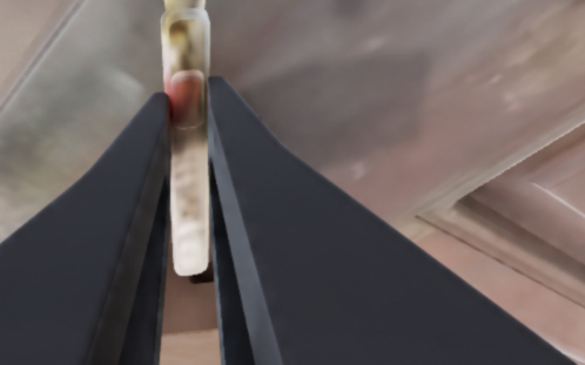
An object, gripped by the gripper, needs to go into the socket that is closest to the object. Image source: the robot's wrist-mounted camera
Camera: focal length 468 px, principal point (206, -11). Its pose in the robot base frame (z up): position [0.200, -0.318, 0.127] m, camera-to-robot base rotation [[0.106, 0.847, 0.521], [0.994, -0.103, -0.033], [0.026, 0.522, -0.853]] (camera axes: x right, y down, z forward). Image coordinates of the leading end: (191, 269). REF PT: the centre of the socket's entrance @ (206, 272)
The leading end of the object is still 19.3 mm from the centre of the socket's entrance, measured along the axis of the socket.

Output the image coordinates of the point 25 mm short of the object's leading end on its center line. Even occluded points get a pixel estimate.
(189, 202)
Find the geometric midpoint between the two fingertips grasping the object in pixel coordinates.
(188, 110)
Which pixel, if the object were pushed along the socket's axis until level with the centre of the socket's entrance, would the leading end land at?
(201, 307)
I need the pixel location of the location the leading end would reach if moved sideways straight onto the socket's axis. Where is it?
(196, 233)
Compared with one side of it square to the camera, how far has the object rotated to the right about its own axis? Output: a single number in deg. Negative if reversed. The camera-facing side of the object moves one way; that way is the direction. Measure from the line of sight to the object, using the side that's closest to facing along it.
6
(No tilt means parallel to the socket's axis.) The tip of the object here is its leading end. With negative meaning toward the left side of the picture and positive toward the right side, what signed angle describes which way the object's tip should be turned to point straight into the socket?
+8°
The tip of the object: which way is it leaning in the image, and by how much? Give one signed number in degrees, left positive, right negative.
8°
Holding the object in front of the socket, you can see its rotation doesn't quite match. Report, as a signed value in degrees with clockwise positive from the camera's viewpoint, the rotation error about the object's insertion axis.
-7 degrees
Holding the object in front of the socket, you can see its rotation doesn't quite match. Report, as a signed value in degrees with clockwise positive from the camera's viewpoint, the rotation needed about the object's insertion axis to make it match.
+7 degrees
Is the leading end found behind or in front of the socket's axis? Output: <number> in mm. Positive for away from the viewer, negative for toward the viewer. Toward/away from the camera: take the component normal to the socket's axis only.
-8
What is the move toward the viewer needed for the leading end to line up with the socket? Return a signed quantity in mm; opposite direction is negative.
-8
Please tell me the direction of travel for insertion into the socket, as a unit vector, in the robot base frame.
[1.00, 0.03, 0.00]
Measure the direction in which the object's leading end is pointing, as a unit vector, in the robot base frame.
[0.99, -0.11, 0.05]
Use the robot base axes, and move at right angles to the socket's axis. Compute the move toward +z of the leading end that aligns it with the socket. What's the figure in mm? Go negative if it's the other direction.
-9
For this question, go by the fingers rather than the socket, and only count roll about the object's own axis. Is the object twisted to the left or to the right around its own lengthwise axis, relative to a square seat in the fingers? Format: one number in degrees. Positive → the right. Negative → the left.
7
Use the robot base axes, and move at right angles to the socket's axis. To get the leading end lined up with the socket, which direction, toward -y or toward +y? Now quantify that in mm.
1 mm +y
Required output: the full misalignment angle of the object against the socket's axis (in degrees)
8
